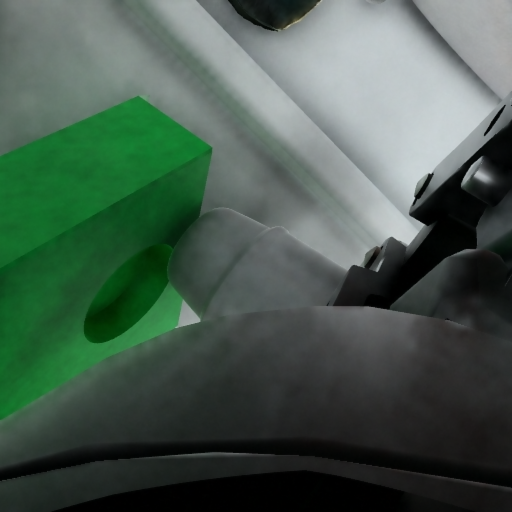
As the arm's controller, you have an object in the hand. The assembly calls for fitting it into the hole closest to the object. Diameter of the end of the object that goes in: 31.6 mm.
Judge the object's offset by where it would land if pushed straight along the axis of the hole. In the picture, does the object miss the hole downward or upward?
It misses upward in the picture.
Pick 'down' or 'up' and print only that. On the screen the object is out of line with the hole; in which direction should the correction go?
down
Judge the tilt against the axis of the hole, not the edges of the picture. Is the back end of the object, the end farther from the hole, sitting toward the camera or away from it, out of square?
Away from it
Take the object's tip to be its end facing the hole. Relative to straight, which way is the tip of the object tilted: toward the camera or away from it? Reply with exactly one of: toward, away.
toward
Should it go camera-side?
Yes.
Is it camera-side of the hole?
No.
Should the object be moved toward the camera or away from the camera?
toward the camera
